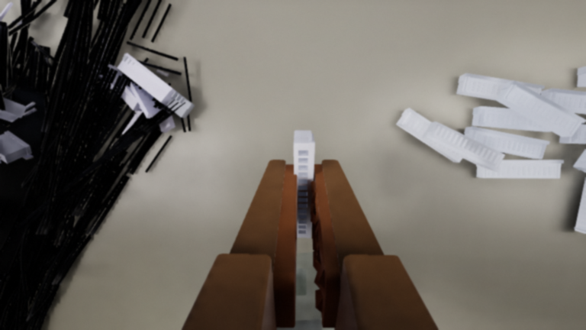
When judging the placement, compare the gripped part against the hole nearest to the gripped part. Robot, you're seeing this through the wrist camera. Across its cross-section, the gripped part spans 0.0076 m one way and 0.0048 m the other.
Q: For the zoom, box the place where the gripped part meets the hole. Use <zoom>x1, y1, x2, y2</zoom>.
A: <zoom>230, 110, 450, 330</zoom>
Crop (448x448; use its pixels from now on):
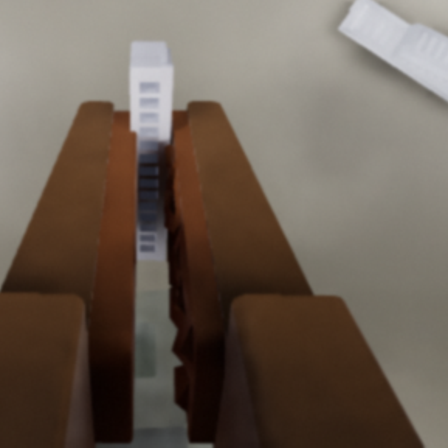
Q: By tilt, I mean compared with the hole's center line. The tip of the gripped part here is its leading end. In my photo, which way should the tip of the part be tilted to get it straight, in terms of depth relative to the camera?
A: Toward the camera
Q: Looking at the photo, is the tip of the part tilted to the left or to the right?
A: To the left.
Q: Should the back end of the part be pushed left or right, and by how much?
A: Left, 5°
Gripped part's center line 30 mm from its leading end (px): [151, 61]
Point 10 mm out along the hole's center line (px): [119, 294]
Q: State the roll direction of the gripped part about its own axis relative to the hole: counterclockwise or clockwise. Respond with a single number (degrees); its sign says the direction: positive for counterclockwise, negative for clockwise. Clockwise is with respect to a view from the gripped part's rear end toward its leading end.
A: 0
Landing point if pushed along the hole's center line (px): [161, 337]
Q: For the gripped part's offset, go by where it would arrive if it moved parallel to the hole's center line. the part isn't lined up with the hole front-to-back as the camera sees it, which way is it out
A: back, away from the camera
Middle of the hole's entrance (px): [127, 349]
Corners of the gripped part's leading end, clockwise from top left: [133, 221], [164, 222], [165, 261], [132, 261]
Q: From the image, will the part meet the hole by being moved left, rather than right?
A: Yes
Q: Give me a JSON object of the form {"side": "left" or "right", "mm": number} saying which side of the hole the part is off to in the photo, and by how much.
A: {"side": "right", "mm": 5.4}
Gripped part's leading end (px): [148, 240]
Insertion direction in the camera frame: [0.12, 0.95, 0.28]
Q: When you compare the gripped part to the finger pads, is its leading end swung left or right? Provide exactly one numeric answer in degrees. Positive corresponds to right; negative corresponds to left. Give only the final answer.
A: 0
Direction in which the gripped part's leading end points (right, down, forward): [0.01, 0.83, 0.55]
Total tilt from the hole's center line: 18°
